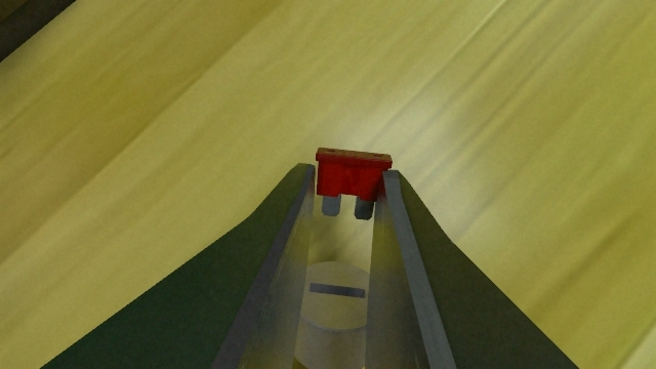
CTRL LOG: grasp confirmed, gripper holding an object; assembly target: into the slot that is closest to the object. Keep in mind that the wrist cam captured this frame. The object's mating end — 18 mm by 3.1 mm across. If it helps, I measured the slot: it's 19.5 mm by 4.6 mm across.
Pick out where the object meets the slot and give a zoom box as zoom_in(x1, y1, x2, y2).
zoom_in(160, 69, 460, 369)
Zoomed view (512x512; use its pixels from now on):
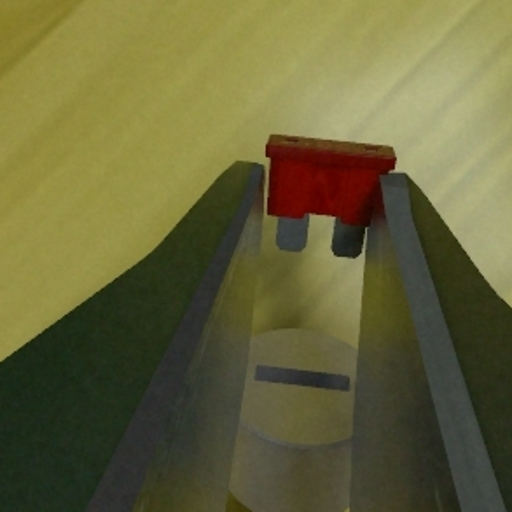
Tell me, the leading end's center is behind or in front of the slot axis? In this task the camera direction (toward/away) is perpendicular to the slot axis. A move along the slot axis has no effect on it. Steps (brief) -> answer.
Leading end at [317, 253], slot at [302, 377]
Gap along the axis ≈ 31.8 mm
Pushed straight in, it lands at [299, 400]
Its miss has a component of 22.3 px toward the viewer
Scale that way ≈ 3.64 px/mm
Offset = 22.3 / 3.64 = 6.1 mm
=> In front
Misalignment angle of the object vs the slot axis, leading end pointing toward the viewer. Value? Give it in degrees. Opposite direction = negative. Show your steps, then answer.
Leading end at [317, 253]
10 mm back along its center line: [324, 200]
If it were straight, that would be at [324, 198]
The difference has a component of 2.0 px toward the viewer
At about 2.21 px/mm, that's 2.0 / 2.21 = 0.9 mm
Its tail end leans asin(0.9 / 10) = 5° that way, so its leading end points away from the viewer
=> -5
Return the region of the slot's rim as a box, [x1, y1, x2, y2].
[253, 364, 350, 391]
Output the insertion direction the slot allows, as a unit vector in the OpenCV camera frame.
[-0.09, 0.93, 0.36]
